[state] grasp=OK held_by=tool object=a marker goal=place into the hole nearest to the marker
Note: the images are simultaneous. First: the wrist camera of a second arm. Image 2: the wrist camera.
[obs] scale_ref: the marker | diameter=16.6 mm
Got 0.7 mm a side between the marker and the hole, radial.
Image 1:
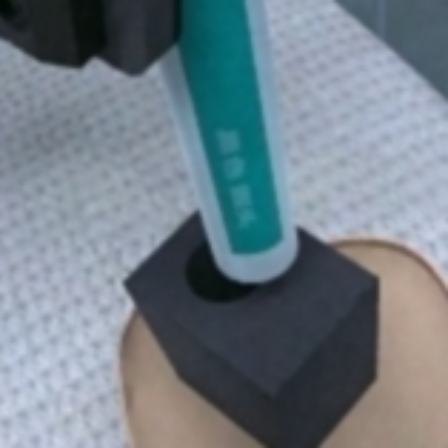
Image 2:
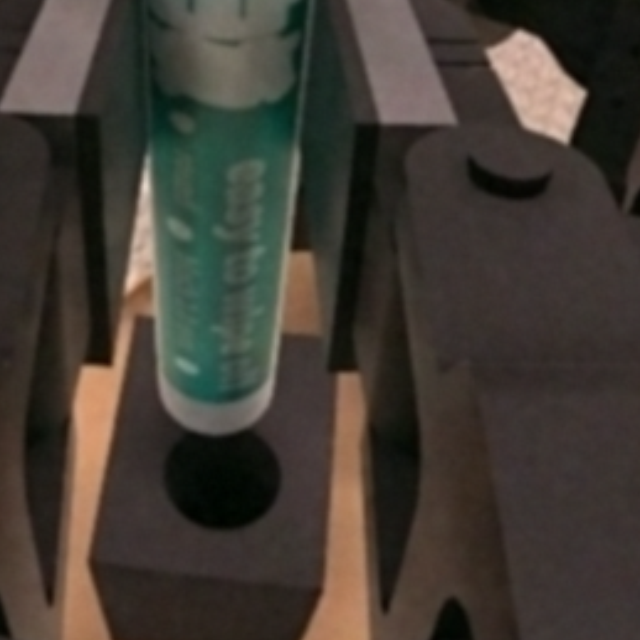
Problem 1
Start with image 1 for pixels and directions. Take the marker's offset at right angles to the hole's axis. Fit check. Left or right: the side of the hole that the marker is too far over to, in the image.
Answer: Right
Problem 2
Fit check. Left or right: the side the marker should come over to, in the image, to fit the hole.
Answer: Left
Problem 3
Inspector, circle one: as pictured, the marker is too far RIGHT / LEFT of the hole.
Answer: Right
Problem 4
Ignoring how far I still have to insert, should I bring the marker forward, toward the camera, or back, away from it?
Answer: I should bring it back.
